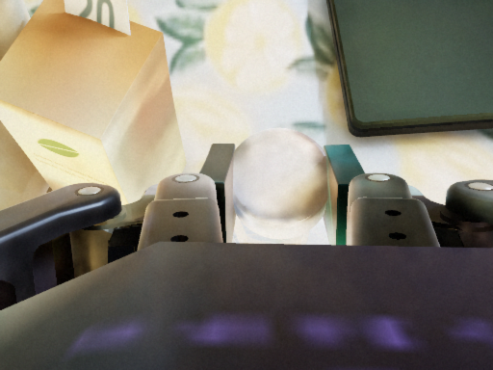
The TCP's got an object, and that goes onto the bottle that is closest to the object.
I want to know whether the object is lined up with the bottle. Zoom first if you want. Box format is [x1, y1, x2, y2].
[200, 100, 390, 290]
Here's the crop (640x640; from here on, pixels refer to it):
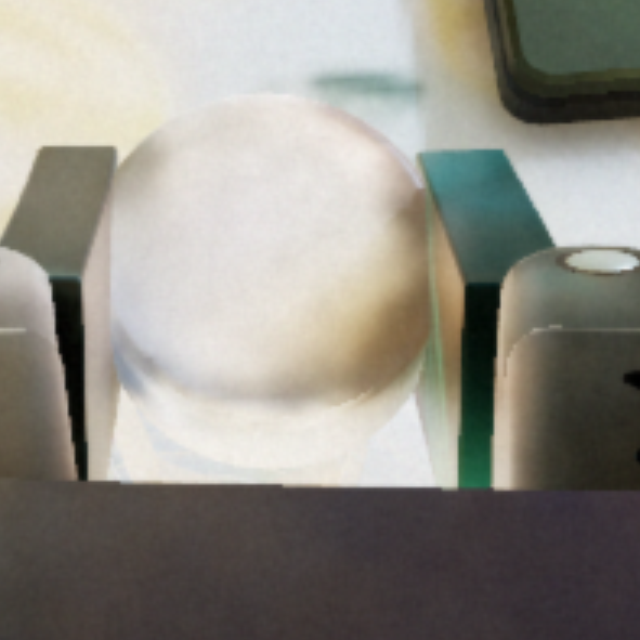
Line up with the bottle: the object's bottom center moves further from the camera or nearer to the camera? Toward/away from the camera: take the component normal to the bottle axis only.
nearer
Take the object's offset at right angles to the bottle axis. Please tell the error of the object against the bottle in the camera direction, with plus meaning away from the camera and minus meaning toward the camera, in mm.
+5.1 mm
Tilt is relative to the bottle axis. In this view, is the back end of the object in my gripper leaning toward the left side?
Yes
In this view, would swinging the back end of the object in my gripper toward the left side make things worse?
Yes
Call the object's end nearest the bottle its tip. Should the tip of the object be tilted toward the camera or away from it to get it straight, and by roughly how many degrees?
Toward the camera, 5°
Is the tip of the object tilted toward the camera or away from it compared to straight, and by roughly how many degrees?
Away from the camera, 5°
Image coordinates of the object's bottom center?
[266, 312]
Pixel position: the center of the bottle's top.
[242, 379]
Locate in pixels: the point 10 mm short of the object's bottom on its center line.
[268, 269]
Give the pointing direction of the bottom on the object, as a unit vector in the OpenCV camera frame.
[0.04, 0.36, 0.93]
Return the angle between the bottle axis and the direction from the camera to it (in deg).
22°
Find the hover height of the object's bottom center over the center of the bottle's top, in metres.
0.0032 m
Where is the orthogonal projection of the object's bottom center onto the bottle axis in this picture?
[244, 364]
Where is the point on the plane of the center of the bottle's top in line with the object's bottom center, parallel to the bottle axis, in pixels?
[264, 327]
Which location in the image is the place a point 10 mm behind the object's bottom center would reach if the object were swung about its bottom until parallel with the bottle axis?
[274, 260]
